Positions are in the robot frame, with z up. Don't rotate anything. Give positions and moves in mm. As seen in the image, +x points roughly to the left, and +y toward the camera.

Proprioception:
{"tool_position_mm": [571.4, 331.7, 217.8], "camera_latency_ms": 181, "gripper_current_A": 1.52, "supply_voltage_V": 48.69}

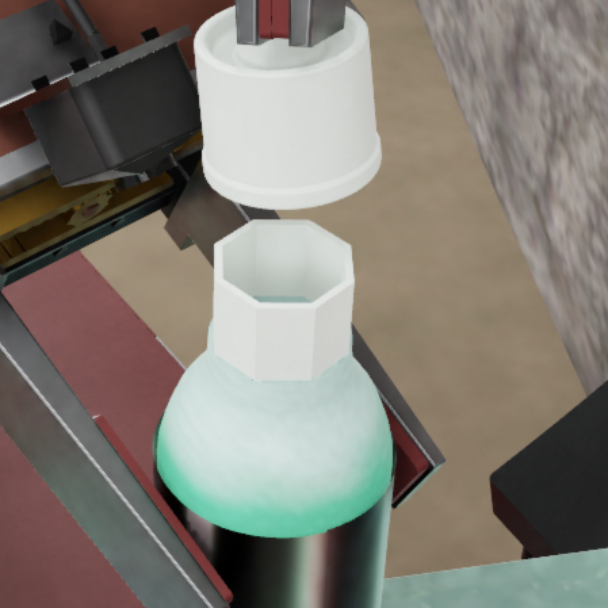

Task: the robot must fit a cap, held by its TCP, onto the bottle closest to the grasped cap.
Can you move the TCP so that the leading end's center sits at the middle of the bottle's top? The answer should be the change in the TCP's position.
[0.4, 13.2, -10.7]

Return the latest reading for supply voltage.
48.69 V
